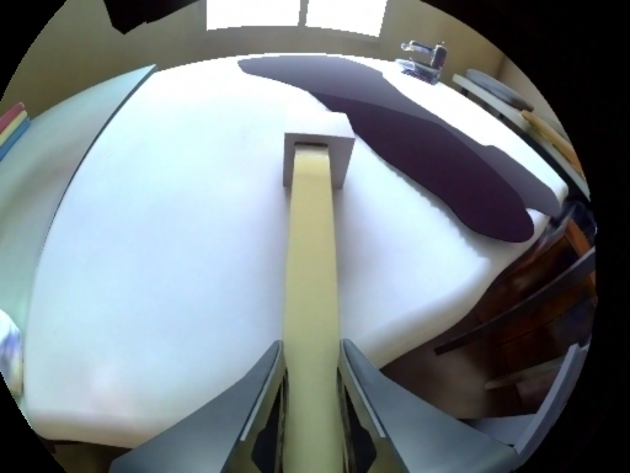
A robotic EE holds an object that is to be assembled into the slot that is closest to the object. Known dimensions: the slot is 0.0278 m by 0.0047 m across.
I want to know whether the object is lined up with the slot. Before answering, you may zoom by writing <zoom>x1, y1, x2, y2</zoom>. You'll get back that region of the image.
<zoom>260, 100, 390, 230</zoom>
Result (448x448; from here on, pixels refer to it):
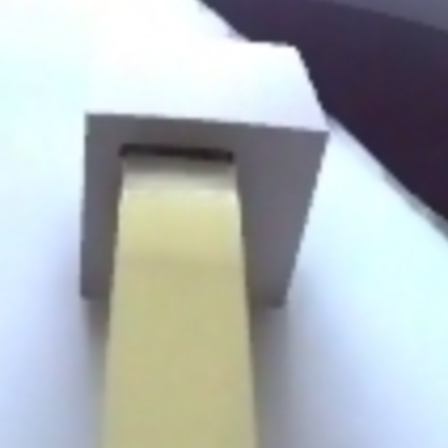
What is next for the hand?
Swing the object's rear end 3° right, pivoting on its leading end. Then guide it straight in.
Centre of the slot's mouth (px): (177, 154)
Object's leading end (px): (180, 163)
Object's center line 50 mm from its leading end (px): (179, 307)
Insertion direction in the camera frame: [-0.06, -0.80, 0.59]
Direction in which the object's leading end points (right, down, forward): [0.00, -0.82, 0.58]
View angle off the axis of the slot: 31°
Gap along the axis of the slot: 4.3 mm
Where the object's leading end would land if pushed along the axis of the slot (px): (179, 153)
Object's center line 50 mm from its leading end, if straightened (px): (193, 302)
